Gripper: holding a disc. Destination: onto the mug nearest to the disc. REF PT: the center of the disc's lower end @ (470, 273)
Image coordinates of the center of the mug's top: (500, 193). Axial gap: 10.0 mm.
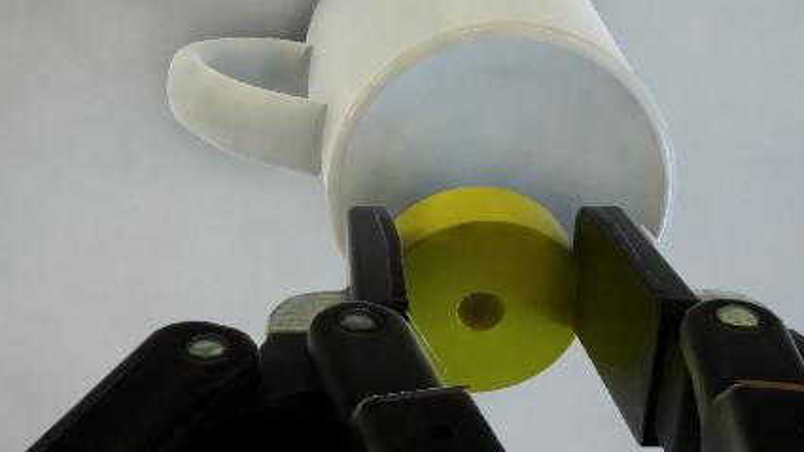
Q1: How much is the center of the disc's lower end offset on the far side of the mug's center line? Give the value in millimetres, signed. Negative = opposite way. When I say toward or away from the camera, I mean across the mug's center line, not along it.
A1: 9
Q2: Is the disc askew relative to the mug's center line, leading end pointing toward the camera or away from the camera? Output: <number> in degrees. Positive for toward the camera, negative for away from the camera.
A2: 11
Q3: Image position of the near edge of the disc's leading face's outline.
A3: (442, 190)
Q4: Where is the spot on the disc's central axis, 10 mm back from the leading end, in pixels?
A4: (479, 307)
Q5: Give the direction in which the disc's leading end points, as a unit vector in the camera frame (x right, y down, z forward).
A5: [-0.03, -0.45, 0.89]
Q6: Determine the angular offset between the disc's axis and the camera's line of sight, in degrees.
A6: 37°
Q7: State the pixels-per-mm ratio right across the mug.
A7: 5.5
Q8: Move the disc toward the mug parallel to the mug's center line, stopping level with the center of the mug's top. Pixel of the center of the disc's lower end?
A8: (464, 250)
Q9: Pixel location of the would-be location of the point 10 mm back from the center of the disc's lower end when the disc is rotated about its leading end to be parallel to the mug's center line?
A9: (476, 298)
